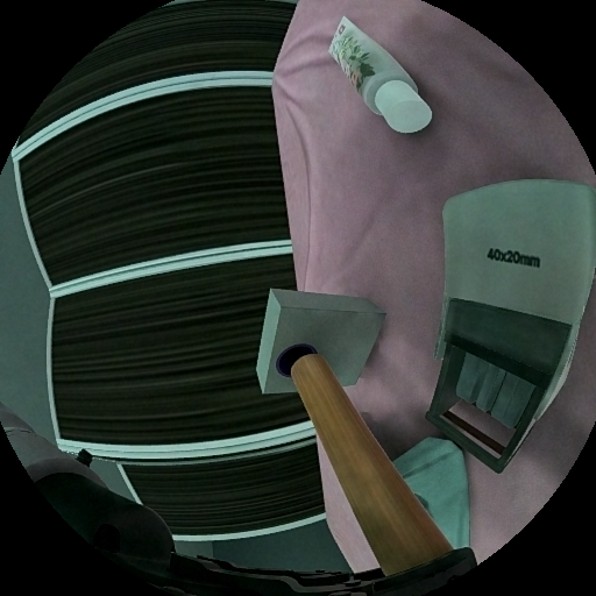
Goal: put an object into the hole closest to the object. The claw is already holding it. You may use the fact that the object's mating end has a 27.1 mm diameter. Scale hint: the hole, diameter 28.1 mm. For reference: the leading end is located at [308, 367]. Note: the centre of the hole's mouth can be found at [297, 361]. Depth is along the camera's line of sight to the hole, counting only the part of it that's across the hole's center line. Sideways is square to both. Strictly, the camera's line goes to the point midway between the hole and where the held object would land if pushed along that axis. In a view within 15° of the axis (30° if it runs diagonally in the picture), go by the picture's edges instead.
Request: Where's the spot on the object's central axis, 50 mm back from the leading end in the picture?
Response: [337, 422]
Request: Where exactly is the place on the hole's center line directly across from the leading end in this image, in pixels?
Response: [301, 369]
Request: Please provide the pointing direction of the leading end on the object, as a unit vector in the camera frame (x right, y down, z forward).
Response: [-0.29, -0.40, 0.87]
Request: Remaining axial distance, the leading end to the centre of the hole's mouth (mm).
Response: 8.5 mm
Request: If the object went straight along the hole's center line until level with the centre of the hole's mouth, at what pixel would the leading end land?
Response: [304, 360]
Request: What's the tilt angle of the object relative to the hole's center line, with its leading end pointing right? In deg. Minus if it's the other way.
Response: 1
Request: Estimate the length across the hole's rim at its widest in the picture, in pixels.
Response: 38 px
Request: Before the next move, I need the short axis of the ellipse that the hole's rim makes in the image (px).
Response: 27 px
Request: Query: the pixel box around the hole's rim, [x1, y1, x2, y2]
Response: [279, 346, 315, 375]
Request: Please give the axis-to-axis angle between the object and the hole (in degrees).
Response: 1°
